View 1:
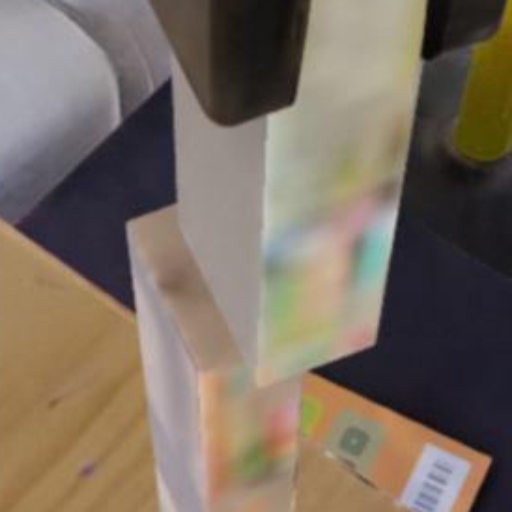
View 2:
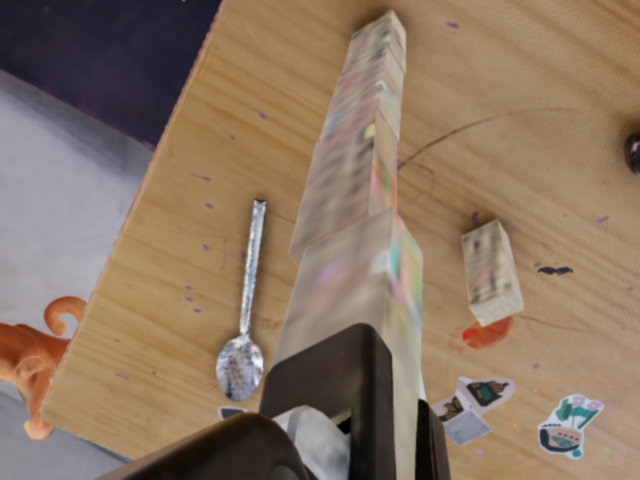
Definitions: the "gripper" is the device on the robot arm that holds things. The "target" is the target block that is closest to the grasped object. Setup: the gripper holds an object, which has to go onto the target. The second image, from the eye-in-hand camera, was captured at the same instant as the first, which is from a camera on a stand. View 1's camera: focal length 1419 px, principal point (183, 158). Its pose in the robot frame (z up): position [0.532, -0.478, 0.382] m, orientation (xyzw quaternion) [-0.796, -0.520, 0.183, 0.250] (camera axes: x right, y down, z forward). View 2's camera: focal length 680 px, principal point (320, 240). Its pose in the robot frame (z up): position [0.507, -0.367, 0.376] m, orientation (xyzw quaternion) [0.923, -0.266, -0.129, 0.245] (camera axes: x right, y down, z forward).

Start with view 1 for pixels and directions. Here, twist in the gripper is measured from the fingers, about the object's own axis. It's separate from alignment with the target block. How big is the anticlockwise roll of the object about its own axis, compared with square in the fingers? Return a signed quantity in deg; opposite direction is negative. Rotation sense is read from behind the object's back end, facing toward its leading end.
0
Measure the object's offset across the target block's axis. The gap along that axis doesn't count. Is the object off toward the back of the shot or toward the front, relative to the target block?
Toward the front
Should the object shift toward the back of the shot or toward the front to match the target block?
Toward the back
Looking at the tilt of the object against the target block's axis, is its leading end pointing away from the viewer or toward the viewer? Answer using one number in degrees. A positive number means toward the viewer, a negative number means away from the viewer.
+1
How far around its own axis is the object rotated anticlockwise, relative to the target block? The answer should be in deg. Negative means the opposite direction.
-1
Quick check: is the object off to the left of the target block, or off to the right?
It's off to the right.
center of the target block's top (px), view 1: (214, 274)
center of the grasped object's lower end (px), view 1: (273, 283)
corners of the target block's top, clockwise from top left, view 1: (123, 219), (228, 180), (311, 331), (199, 376)
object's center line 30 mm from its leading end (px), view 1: (282, 126)
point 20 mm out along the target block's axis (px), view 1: (212, 184)
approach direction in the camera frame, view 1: [0.03, 0.59, 0.81]
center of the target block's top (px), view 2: (341, 255)
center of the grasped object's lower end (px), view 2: (363, 250)
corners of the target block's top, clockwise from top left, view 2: (286, 254), (366, 212), (397, 256), (318, 295)
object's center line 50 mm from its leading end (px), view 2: (343, 397)
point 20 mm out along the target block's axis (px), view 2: (334, 301)
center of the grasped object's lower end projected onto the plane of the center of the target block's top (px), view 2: (365, 229)
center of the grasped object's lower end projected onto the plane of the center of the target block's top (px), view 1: (272, 324)
